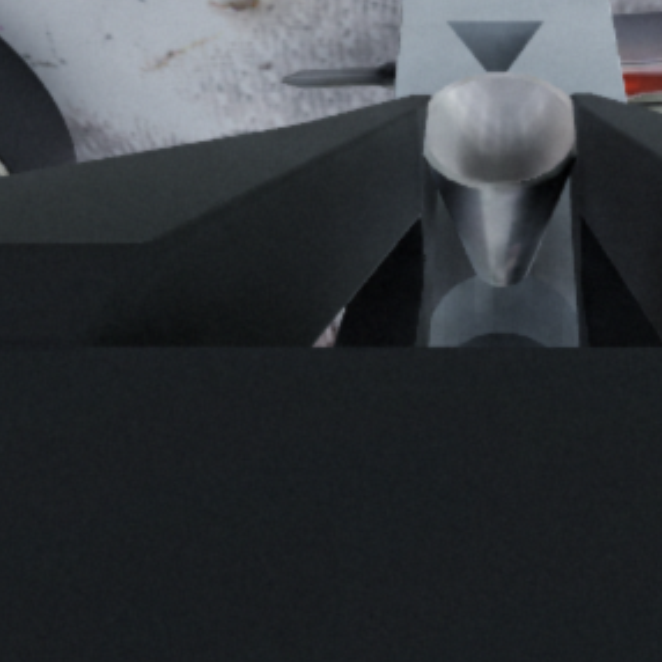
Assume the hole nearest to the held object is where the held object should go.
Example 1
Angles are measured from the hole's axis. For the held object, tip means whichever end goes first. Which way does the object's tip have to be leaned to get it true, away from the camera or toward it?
Away

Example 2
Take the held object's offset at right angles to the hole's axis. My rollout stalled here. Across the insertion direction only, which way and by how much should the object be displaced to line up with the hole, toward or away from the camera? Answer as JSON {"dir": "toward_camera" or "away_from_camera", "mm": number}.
{"dir": "toward_camera", "mm": 5.4}
